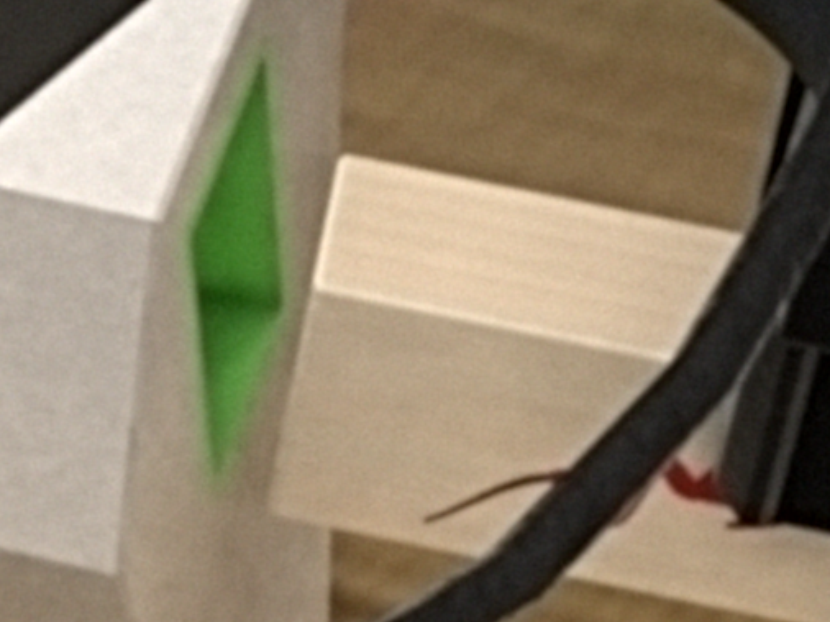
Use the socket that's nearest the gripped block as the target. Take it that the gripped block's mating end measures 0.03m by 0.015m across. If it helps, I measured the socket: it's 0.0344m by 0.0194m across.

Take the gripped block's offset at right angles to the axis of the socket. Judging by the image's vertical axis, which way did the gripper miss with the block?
Down
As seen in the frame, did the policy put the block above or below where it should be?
Below
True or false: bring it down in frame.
False
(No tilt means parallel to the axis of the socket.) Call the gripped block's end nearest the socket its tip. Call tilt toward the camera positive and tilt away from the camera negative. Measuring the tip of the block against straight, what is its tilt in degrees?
+12°
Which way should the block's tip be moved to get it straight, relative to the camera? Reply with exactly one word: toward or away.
away
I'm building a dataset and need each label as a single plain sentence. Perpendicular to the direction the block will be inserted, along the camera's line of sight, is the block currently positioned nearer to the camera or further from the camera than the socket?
It is positioned further from the camera.
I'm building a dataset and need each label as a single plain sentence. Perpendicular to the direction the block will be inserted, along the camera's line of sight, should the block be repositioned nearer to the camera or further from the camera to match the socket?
It should be repositioned nearer to the camera.
